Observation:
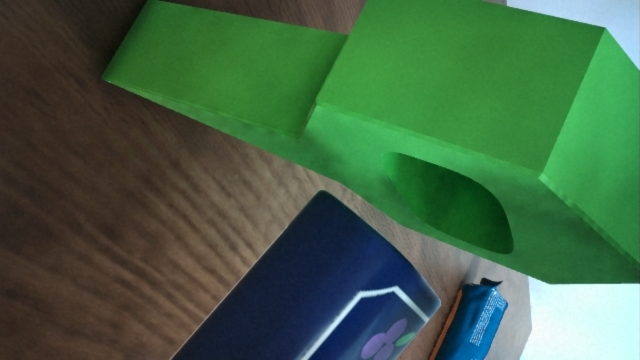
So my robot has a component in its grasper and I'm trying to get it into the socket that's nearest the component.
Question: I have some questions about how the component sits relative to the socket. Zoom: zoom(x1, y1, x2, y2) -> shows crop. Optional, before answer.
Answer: zoom(210, 0, 570, 360)
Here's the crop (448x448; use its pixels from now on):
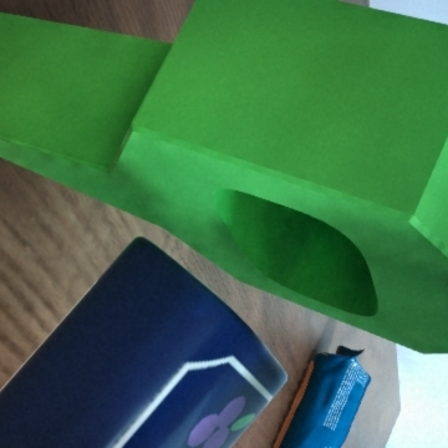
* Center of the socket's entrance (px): (300, 259)
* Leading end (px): (220, 310)
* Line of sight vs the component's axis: 87 deg
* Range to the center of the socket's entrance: 12.2 cm
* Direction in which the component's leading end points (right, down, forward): [0.66, -0.75, 0.07]
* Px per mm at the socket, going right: 7.2
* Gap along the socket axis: 11.8 mm
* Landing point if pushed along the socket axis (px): (255, 237)
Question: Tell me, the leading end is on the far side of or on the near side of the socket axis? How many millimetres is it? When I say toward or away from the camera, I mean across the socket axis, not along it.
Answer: Near side, 1.1 mm
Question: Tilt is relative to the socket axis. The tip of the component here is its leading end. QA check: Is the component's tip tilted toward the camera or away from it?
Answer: The tip is tilted 5° toward the camera.
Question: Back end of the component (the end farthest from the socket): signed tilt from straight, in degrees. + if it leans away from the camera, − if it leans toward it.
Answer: 5°
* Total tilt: 16 deg
